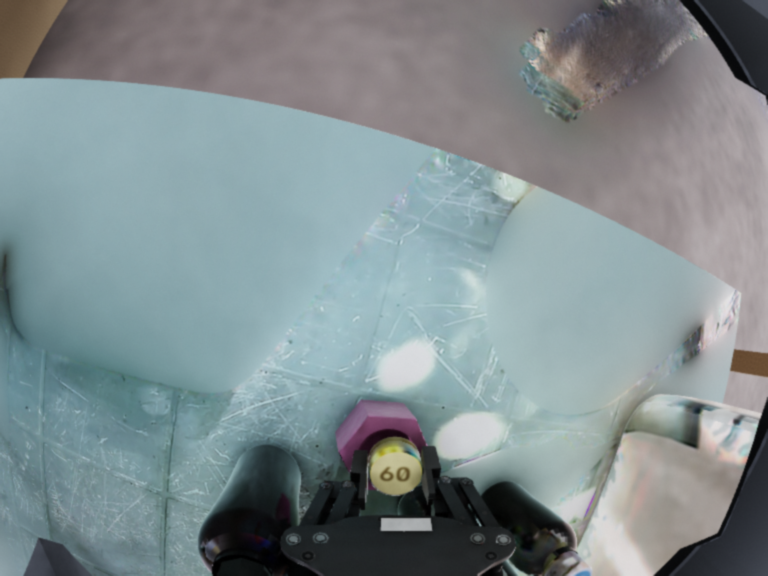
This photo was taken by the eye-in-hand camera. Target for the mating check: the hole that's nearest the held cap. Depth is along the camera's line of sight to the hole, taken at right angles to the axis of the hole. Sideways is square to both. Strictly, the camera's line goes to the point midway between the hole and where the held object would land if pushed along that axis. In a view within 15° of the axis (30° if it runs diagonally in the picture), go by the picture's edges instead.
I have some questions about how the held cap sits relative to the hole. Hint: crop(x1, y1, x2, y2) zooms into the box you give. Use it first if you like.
crop(330, 400, 450, 520)
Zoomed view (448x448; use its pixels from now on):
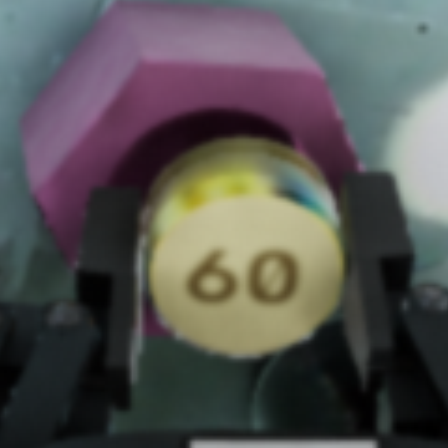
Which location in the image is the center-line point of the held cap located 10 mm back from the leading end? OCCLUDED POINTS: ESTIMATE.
(242,252)
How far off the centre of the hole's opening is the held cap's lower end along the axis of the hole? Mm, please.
5.5 mm
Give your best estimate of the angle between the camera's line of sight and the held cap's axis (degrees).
26.9
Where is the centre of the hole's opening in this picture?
(211,208)
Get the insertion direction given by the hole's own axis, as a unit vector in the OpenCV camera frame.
[-0.18, 0.01, 0.98]
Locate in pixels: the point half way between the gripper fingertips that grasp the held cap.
(239,223)
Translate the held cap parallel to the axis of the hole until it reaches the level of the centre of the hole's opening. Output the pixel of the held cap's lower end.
(232,206)
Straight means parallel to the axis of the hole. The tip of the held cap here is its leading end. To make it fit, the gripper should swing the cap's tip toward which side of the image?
Left
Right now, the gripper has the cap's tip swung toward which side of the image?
Right
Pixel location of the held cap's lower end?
(239,221)
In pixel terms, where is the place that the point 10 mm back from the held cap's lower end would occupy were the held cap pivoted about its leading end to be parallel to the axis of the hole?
(254,250)
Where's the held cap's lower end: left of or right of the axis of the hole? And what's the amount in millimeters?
2.9 mm right
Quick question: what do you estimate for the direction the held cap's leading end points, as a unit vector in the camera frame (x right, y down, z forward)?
[-0.01, -0.01, 1.00]
